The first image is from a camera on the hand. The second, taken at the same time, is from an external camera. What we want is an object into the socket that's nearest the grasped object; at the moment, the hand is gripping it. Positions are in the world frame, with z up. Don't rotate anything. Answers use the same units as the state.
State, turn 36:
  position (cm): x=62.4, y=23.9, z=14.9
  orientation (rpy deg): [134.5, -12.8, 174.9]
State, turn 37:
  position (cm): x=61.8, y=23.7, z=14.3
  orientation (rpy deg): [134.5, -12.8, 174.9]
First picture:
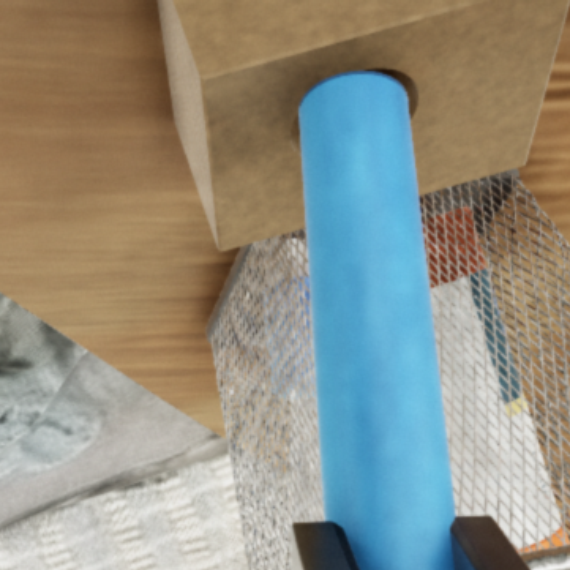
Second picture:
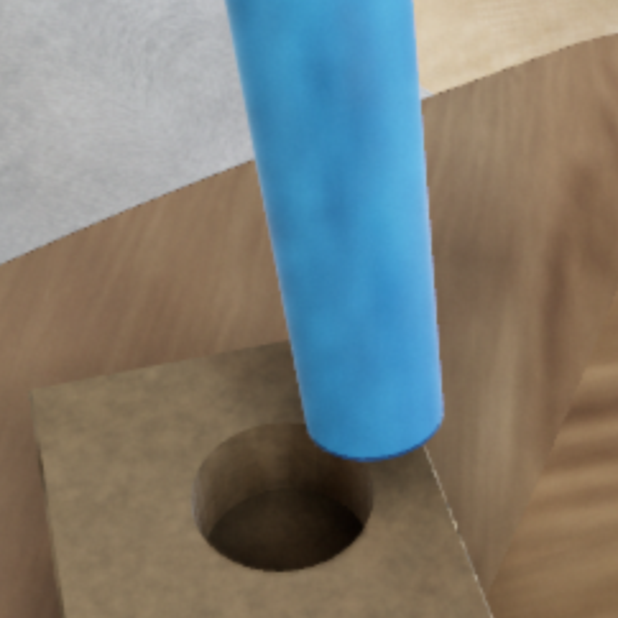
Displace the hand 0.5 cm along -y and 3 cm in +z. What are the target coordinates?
x=61.8, y=23.2, z=17.3
